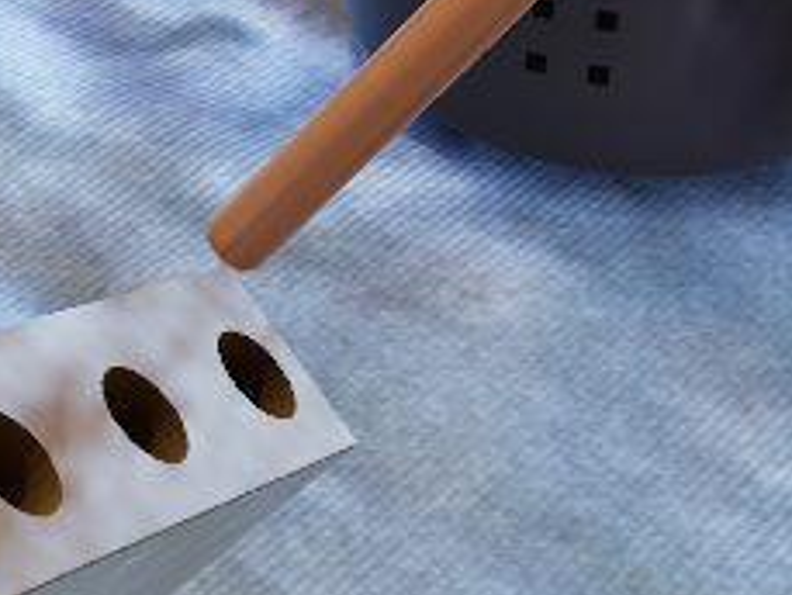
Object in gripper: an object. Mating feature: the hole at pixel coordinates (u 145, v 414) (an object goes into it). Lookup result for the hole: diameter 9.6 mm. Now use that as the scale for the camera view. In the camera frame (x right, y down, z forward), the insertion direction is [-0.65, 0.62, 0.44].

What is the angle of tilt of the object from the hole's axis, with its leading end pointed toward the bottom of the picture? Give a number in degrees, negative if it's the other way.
4
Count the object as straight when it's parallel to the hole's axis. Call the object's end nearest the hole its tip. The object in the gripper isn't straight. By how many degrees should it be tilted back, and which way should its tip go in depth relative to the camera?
8°, tip away from the camera
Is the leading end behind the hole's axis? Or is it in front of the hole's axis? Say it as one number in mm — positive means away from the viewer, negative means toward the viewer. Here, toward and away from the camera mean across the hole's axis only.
6.2
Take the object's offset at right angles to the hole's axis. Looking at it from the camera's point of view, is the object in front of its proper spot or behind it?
behind
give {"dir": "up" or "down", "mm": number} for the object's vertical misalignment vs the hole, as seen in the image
{"dir": "up", "mm": 5.7}
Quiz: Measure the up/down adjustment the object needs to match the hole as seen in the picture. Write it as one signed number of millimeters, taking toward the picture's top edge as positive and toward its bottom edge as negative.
-5.7 mm
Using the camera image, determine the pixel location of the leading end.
[223, 255]
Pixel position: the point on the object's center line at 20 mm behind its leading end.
[394, 86]
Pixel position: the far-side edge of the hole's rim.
[166, 396]
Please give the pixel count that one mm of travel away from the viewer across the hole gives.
5.8
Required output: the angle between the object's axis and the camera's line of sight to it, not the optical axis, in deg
73 degrees
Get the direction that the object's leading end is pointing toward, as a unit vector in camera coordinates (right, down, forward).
[-0.66, 0.69, 0.30]
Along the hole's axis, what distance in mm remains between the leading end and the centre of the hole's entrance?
11.8 mm
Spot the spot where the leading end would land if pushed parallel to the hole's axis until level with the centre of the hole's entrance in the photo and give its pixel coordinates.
[126, 339]
